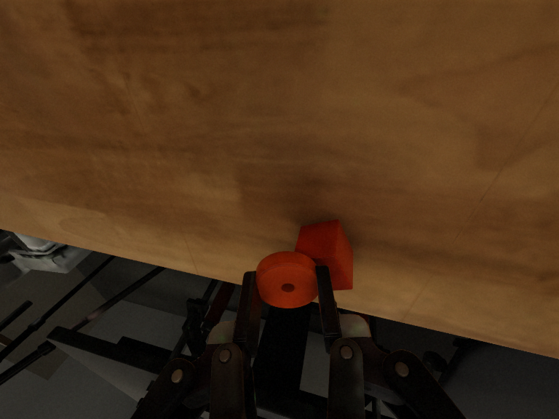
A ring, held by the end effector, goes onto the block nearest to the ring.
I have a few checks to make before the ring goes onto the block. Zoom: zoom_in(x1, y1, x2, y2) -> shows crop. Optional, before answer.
zoom_in(160, 130, 390, 360)
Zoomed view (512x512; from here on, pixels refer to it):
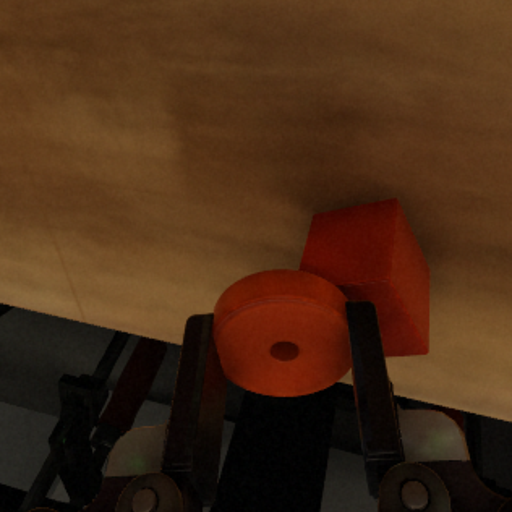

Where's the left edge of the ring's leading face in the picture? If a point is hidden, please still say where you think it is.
[212, 314]

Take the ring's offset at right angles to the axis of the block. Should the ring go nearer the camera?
No

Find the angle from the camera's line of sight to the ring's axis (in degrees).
47.0

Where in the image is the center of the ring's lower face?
[283, 320]

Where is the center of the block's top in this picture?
[360, 324]

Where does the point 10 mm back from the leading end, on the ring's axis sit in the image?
[282, 351]

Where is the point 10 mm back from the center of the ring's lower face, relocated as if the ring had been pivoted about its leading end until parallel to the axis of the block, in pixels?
[273, 353]

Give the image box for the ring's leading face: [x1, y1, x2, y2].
[213, 267, 353, 366]

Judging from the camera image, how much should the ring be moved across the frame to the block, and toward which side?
20 mm toward the right

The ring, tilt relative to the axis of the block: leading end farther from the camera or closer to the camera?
Farther

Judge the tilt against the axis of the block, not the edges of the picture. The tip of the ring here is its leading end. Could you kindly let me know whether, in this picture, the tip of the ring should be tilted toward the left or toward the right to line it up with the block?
The tip should be tilted toward the right.

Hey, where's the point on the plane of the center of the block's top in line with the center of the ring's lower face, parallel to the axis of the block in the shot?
[290, 295]

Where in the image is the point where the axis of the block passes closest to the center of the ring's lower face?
[356, 351]

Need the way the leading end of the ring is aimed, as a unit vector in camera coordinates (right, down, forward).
[0.03, -0.52, 0.85]
